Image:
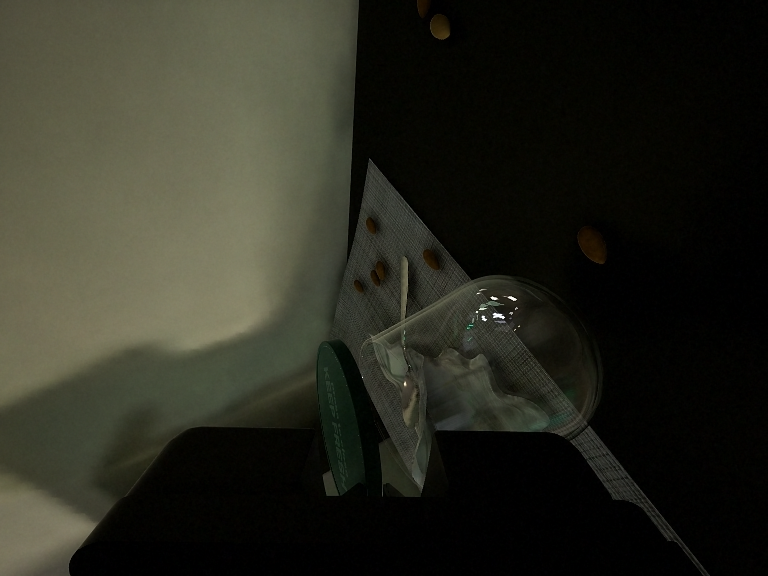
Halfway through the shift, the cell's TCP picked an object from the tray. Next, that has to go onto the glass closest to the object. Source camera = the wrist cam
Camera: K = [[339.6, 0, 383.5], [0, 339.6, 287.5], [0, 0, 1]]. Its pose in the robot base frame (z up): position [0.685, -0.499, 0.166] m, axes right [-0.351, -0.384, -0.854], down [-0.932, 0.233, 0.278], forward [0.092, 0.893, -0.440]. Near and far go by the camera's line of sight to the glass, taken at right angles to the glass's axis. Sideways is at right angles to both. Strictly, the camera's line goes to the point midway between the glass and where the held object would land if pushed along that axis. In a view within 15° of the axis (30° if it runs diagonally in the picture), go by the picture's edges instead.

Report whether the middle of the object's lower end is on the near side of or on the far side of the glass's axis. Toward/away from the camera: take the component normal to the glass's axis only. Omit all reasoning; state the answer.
Far side
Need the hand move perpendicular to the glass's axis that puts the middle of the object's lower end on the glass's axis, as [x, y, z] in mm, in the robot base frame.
[2.2, -31.4, 0.0]
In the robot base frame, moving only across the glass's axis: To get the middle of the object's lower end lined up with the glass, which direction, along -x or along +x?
+x
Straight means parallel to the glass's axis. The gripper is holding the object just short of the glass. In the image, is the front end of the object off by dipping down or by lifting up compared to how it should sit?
down
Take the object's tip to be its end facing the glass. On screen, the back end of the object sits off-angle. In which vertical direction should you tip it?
Down
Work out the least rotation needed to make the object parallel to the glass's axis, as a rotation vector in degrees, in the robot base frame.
[2, -11, 0]
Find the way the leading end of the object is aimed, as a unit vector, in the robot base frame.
[-0.19, -0.03, -0.98]
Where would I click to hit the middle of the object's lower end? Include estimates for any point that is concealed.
(348, 423)
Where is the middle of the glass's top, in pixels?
(394, 413)
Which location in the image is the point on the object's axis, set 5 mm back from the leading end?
(339, 425)
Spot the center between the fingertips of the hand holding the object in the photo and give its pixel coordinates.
(372, 492)
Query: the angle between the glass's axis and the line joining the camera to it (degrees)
70.1
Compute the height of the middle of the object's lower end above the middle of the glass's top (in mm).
13.6
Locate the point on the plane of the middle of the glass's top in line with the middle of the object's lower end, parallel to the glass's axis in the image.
(371, 411)
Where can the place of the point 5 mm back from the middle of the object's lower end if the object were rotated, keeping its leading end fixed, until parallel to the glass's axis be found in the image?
(339, 427)
